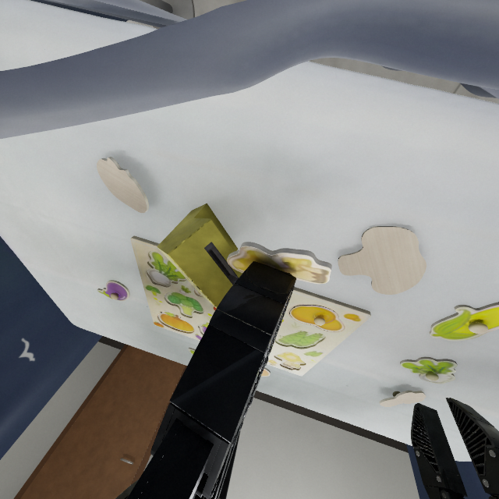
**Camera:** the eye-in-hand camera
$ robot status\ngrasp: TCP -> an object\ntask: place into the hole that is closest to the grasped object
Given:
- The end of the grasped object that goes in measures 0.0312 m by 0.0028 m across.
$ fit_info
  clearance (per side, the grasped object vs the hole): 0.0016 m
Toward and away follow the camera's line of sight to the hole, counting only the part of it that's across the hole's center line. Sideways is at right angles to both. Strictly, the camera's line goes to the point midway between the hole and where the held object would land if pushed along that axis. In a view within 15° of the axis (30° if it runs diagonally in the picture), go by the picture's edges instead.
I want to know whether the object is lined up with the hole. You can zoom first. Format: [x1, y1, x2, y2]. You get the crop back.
[170, 190, 350, 370]
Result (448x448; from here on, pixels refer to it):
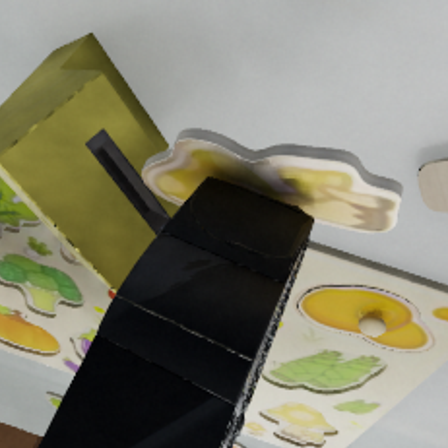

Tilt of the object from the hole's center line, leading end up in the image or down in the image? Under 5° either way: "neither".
down

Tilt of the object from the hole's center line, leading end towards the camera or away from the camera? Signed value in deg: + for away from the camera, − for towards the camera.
-10

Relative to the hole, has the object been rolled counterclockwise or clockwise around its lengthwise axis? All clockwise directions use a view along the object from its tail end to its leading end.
counterclockwise
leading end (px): (155, 188)
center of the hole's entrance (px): (133, 187)
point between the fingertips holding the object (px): (258, 208)
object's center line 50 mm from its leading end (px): (318, 188)
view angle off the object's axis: 45°
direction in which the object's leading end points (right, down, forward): [-0.76, 0.05, 0.65]
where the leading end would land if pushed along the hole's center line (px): (134, 179)
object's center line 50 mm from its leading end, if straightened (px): (277, 241)
